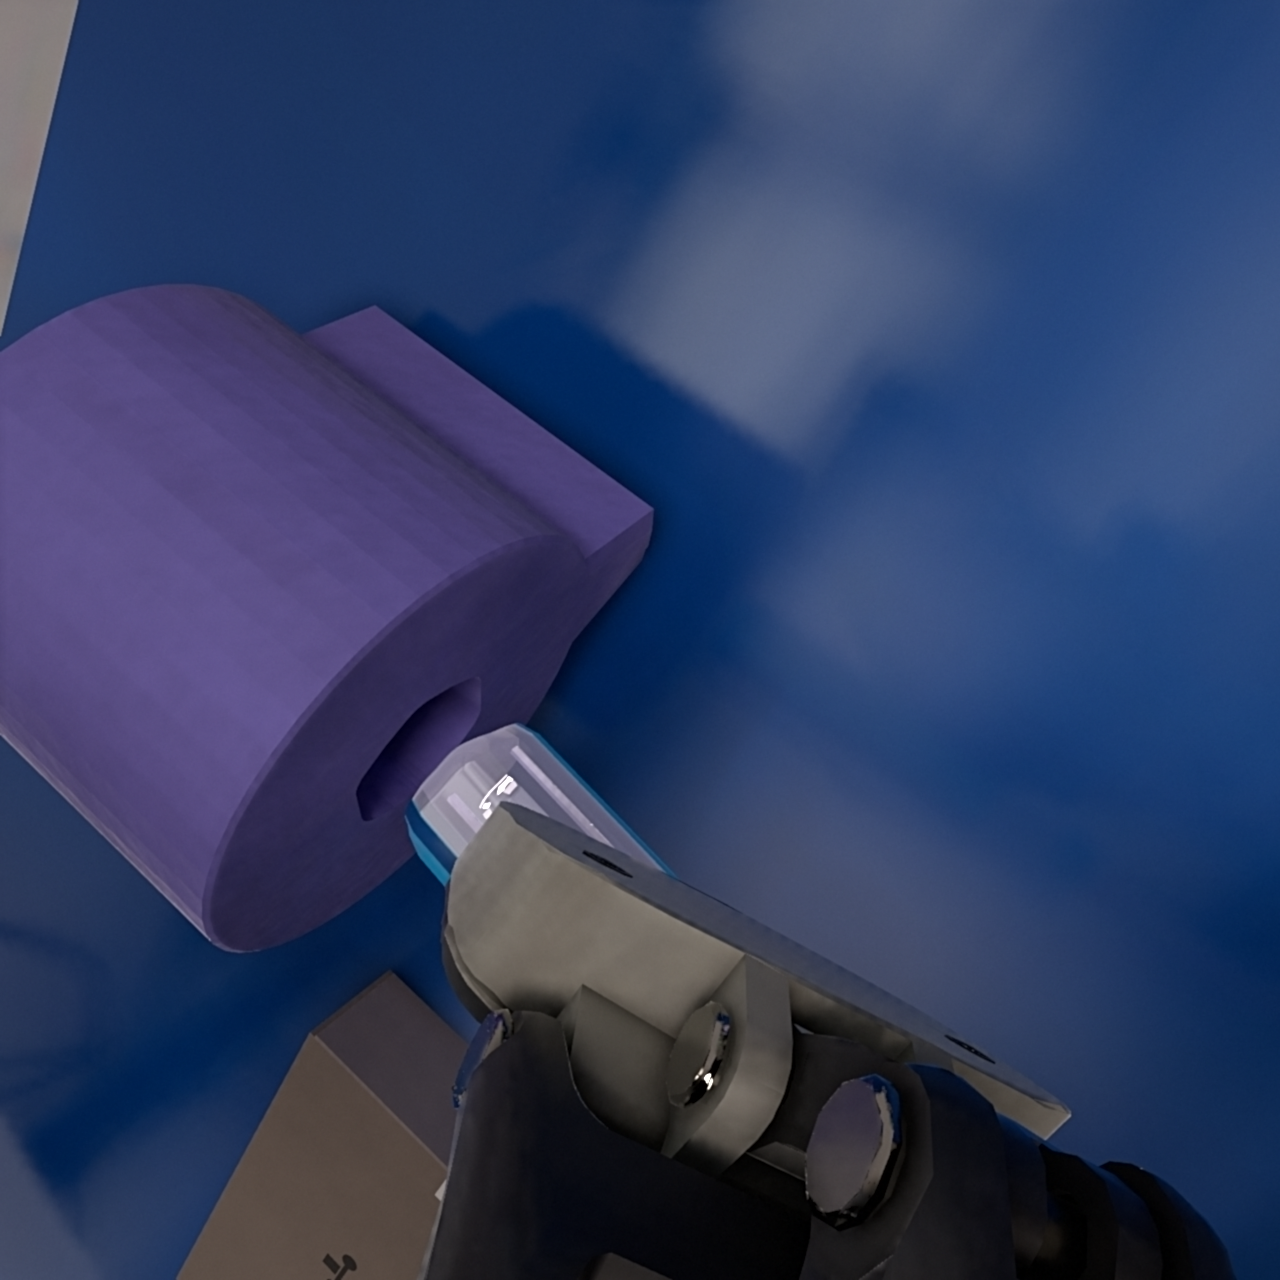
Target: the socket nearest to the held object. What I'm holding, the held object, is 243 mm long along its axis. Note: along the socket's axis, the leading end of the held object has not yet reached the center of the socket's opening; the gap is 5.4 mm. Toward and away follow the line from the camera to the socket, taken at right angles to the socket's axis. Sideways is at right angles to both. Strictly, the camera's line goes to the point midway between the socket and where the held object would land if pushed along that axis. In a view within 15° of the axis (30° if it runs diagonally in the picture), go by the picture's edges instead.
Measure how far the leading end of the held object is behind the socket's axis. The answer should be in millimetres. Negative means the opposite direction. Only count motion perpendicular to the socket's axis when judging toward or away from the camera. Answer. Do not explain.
2
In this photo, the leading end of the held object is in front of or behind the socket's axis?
behind
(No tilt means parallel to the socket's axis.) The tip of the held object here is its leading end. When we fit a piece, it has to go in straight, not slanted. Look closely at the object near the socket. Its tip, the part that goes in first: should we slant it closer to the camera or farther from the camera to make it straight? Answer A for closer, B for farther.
A
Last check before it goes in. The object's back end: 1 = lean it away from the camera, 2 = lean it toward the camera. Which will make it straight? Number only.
1
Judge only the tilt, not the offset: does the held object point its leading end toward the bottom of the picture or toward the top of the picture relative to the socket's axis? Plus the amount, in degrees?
up, 7°
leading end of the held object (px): (457, 771)
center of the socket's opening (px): (422, 749)
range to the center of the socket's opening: 15.0 cm
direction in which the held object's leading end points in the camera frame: [-0.68, -0.64, 0.35]
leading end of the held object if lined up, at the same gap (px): (450, 773)
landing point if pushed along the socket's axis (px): (429, 746)
